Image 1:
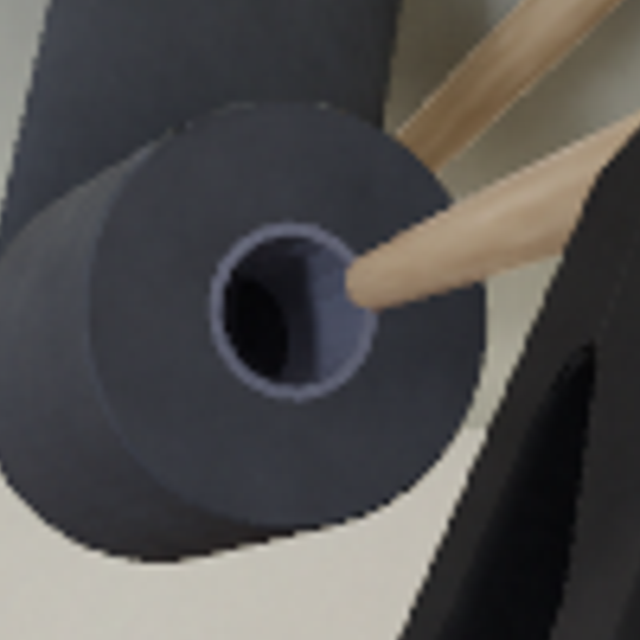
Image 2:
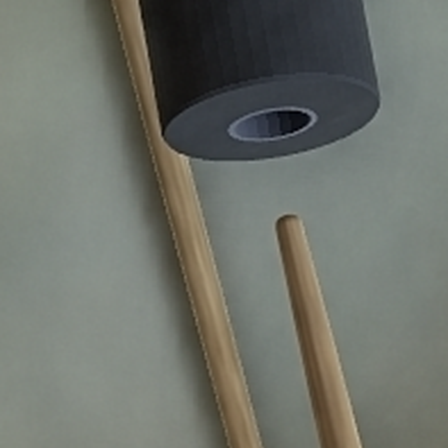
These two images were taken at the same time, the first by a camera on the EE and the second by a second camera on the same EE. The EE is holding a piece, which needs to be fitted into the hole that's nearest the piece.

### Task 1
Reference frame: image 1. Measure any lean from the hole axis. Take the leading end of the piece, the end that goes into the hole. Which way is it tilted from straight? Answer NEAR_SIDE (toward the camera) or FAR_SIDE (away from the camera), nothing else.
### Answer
FAR_SIDE
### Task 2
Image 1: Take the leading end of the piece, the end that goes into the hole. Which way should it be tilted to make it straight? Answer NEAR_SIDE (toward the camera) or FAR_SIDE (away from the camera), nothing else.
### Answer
NEAR_SIDE
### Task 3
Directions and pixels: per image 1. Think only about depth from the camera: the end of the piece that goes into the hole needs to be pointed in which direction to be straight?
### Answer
Toward the camera
